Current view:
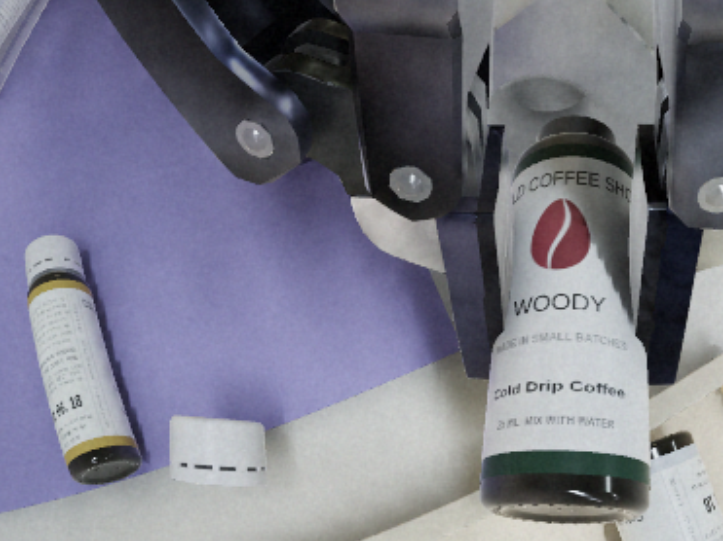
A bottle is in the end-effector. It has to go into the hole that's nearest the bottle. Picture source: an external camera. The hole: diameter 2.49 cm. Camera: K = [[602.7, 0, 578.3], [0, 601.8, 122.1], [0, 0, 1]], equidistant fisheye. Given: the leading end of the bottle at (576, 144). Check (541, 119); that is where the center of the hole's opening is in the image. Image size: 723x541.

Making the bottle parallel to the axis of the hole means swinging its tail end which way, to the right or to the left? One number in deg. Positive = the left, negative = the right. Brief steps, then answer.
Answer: Leading end at (576, 144)
50 mm back along its center line: (568, 386)
If it were straight, that would be at (572, 379)
The difference has a component of 3.7 px to the left
At about 6.77 px/mm, that's 3.7 / 6.77 = 0.5 mm
Its tail end leans asin(0.5 / 50) = 1° that way, so its leading end points to the right
So: -1
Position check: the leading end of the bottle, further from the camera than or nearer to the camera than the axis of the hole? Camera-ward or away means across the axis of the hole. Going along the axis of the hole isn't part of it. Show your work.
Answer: Leading end at (576, 144), hole at (541, 119)
Gap along the axis ≈ 13.2 mm
Pushed straight in, it lands at (576, 102)
Its miss has a component of 18.8 px nearer to the camera
Scale that way ≈ 3.49 px/mm
Offset = 18.8 / 3.49 = 5.4 mm
So: nearer
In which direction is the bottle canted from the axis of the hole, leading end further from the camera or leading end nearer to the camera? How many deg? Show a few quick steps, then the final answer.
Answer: Leading end at (576, 144)
50 mm back along its center line: (568, 386)
If it were straight, that would be at (572, 379)
The difference has a component of 7.7 px further from the camera
At about 2.65 px/mm, that's 7.7 / 2.65 = 2.9 mm
Its tail end leans asin(2.9 / 50) = 3° that way, so its leading end points nearer to the camera
So: 3 degrees nearer
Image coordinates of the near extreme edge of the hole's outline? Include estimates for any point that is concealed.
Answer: (542, 74)
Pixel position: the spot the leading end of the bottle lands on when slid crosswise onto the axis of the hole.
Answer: (537, 161)
